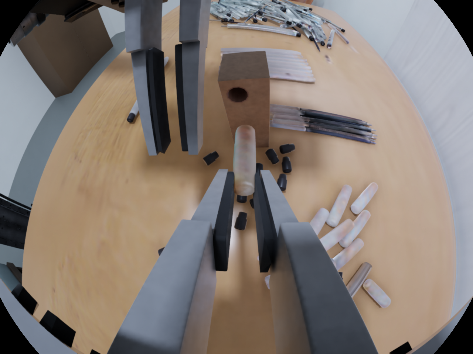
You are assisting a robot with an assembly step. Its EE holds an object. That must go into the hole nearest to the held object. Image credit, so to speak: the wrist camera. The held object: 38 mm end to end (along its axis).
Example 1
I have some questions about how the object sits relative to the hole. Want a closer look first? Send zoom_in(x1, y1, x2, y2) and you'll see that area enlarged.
zoom_in(130, 50, 310, 230)
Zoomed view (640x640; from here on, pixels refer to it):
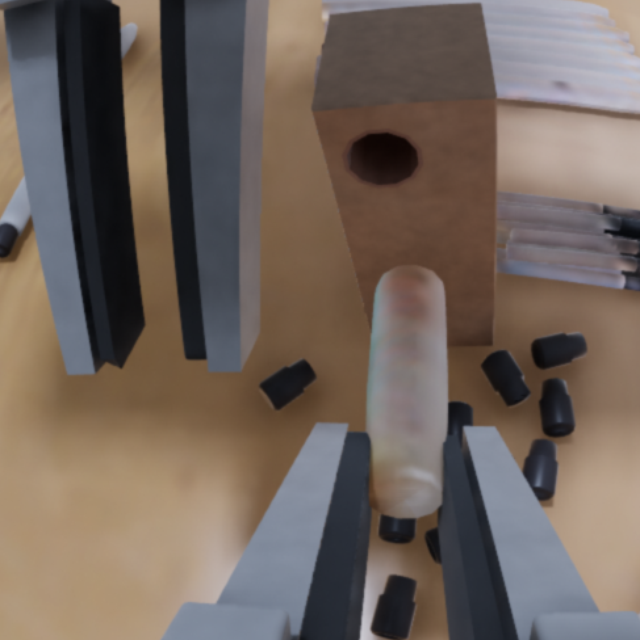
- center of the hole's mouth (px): [382, 159]
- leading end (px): [410, 286]
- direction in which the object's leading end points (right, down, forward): [0.05, -0.81, 0.58]
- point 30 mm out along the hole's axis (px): [375, 293]
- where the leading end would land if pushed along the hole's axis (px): [411, 175]
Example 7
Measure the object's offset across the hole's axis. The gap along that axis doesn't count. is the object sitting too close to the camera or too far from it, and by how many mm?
too far from the camera, 3.6 mm
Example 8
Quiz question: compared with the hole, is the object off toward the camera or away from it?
Away from it
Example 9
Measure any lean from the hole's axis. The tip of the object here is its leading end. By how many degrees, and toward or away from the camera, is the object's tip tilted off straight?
12.0 degrees, away from the camera.
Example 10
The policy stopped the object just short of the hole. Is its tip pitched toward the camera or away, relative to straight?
Its tip is pitched away from the camera.
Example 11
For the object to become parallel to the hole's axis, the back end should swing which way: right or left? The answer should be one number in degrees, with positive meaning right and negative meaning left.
0.7
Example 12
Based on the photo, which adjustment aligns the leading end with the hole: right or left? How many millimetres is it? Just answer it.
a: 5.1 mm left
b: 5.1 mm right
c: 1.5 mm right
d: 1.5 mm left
a
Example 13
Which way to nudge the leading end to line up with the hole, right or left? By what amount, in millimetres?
left, 5.1 mm
